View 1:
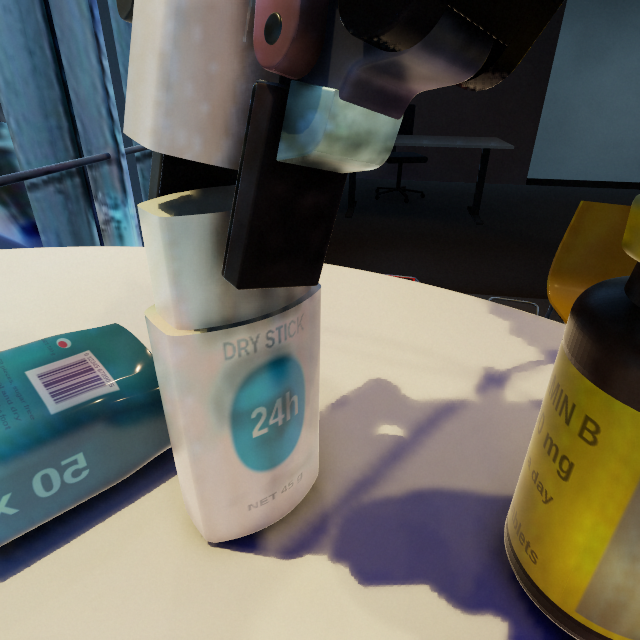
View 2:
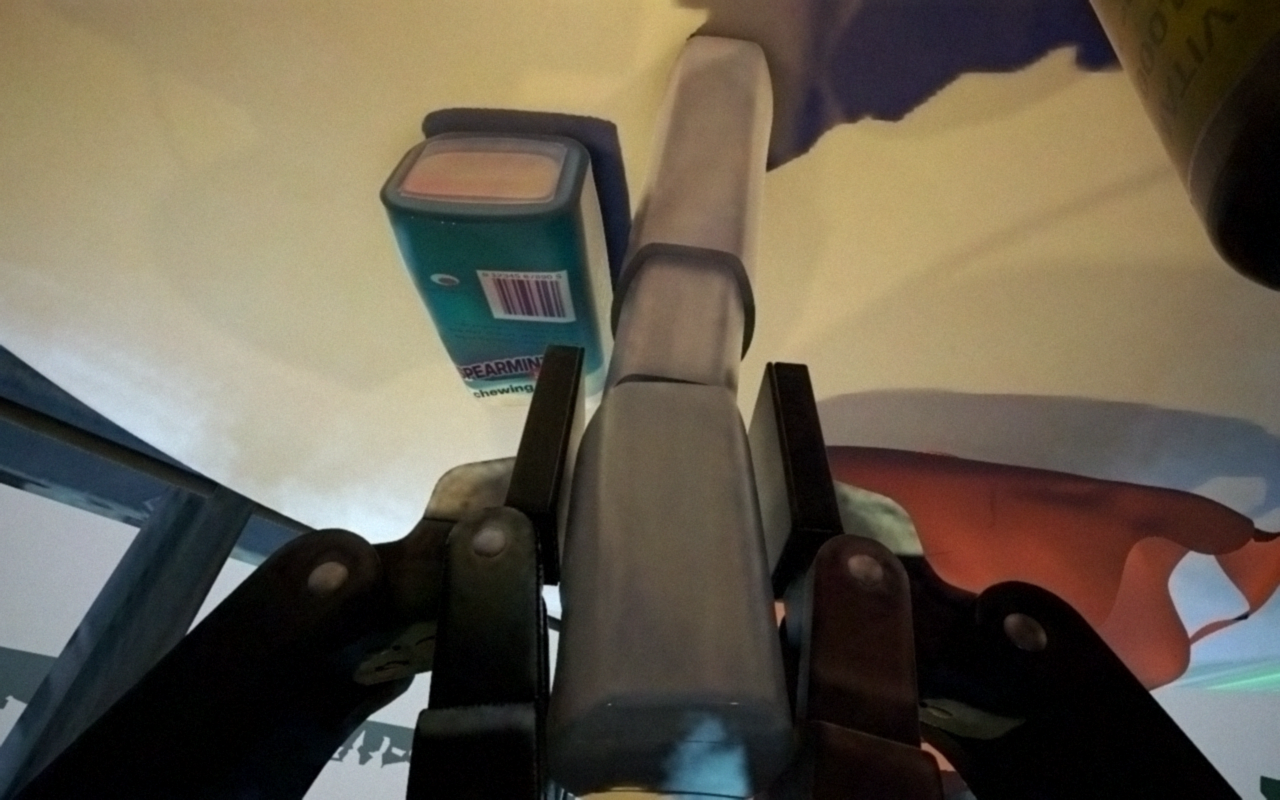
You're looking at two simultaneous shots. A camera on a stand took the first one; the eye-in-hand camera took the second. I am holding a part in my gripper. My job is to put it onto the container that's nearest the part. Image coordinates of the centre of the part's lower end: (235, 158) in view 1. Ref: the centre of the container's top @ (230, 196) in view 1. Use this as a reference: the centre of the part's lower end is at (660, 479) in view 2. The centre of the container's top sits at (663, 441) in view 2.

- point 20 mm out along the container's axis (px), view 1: (221, 100)
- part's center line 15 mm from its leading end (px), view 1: (249, 86)
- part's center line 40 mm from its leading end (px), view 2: (665, 742)
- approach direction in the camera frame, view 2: [0.16, -0.83, 0.53]
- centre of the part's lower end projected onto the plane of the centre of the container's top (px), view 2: (667, 436)
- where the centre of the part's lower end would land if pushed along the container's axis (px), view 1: (238, 195)

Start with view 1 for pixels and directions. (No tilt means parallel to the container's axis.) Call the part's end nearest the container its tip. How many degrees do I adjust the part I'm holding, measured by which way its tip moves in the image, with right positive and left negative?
16°

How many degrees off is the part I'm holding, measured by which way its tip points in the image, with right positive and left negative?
-16°

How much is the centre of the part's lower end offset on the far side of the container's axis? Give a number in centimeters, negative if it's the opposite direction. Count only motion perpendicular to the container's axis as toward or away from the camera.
0.05

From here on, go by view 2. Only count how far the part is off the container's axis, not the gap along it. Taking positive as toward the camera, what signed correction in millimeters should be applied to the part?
-2.0 mm

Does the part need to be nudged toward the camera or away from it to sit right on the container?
Away from it
